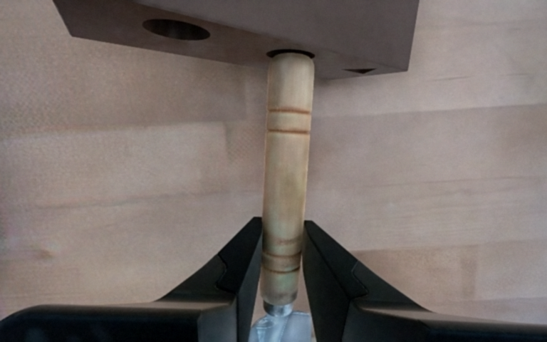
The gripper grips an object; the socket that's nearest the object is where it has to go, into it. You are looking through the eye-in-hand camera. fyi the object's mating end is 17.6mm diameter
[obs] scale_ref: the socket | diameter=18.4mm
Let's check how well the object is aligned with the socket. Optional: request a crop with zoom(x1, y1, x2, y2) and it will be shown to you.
zoom(230, 20, 440, 230)
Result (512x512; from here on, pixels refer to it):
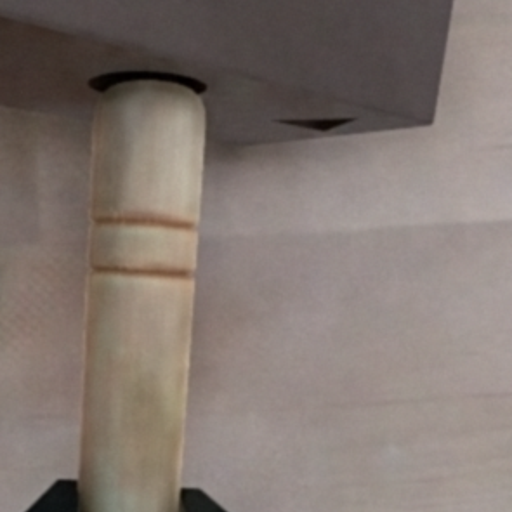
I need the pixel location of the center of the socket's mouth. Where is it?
(147, 86)
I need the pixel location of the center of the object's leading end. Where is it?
(150, 90)
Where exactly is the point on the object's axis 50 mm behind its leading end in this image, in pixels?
(134, 410)
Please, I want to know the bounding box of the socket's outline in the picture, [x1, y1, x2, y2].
[87, 71, 207, 99]
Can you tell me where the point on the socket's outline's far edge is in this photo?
(146, 99)
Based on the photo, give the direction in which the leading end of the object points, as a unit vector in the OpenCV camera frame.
[0.04, -0.99, -0.14]
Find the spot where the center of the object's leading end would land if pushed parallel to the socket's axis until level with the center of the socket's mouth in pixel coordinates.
(150, 86)
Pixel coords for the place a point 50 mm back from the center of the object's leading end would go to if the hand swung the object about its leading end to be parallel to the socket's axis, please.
(129, 404)
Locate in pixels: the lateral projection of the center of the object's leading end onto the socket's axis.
(146, 89)
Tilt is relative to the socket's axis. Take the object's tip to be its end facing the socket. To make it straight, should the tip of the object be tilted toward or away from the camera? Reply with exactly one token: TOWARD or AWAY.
TOWARD
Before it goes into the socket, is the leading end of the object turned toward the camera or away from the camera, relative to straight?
away
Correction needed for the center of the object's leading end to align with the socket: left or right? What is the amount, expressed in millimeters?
left, 0.5 mm
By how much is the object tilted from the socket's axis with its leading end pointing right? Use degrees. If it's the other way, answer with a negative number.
-1
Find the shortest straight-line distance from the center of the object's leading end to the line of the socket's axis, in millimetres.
0.5 mm
